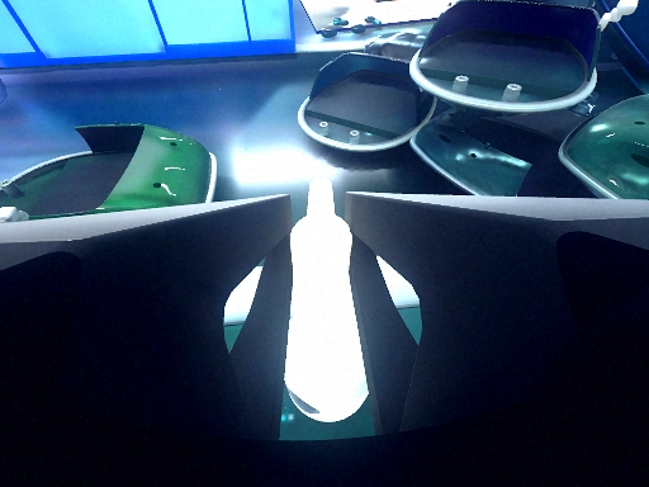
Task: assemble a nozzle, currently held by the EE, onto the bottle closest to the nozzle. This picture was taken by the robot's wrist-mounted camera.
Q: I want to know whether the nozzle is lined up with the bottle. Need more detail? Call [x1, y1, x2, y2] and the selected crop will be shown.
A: [260, 170, 500, 410]
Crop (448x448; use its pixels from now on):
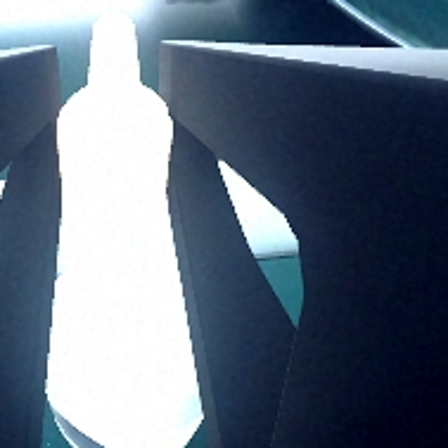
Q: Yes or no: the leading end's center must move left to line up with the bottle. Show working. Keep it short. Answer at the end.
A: Leading end at [115, 195], bottle at [134, 282]
Gap along the axis ≈ 25.5 mm
Pushed straight on, it lands at [117, 265]
Its miss has a component of 16.8 px left
Scale that way ≈ 5.03 px/mm
Offset = 16.8 / 5.03 = 3.3 mm
So: no
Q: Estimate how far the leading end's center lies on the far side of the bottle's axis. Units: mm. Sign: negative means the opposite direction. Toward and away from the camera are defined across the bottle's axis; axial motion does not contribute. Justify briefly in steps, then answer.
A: Leading end at [115, 195], bottle at [134, 282]
Gap along the axis ≈ 25.5 mm
Pushed straight on, it lands at [117, 265]
Its miss has a component of 17.0 px farther from the camera
Scale that way ≈ 4.68 px/mm
Offset = 17.0 / 4.68 = 3.6 mm
So: 3.6
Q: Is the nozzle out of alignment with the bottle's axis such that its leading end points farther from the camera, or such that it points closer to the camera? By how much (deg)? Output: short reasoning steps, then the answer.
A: If it were straight, the nozzle would be seen about 33° from end-on
It's seen about 34° from end-on
Its upper end leans 34 - 33 = 1° farther from the camera, so its leading end points closer to the camera
So: closer, 1°
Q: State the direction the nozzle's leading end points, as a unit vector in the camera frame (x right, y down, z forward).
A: [0.02, 0.64, 0.76]
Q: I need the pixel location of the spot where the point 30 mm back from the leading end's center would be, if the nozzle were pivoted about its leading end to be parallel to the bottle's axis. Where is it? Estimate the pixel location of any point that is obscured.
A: [110, 61]
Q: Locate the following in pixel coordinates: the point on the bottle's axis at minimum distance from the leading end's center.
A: [135, 214]
